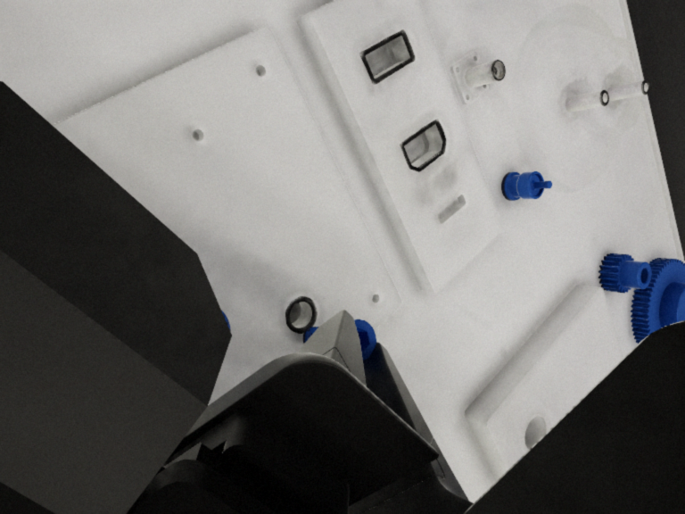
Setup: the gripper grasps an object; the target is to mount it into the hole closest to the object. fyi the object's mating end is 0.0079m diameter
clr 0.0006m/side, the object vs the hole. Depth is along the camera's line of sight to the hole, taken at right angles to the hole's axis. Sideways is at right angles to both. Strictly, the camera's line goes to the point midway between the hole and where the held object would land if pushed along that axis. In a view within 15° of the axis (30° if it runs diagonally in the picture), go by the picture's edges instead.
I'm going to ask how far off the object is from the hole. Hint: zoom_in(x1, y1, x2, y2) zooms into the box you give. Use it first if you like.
zoom_in(250, 270, 380, 400)
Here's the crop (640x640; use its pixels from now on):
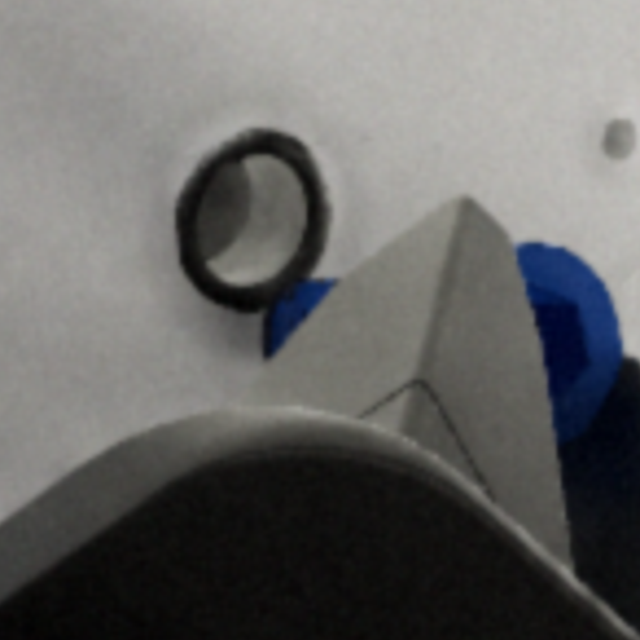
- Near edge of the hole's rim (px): [201, 200]
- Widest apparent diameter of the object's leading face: 117 px
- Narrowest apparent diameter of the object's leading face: 98 px

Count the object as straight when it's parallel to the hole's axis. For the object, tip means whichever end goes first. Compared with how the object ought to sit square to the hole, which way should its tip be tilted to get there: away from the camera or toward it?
Toward it

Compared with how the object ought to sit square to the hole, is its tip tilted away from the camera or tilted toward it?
Away from the camera

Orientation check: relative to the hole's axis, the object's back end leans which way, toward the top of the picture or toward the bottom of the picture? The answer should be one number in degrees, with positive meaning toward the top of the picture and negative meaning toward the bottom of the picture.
9.8

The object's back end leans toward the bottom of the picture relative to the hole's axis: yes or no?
No
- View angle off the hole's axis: 31.3°
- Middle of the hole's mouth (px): [254, 221]

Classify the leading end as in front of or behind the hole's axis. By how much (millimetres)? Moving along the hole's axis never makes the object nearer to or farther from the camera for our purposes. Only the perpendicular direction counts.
5 mm behind
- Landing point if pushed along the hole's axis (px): [276, 323]
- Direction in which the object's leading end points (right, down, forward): [-0.55, 0.11, 0.83]
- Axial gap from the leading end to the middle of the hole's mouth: 5 mm
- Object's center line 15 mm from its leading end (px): [426, 341]
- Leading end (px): [309, 337]
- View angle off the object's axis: 30.2°

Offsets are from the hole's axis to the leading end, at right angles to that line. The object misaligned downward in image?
Yes
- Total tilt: 10.8°
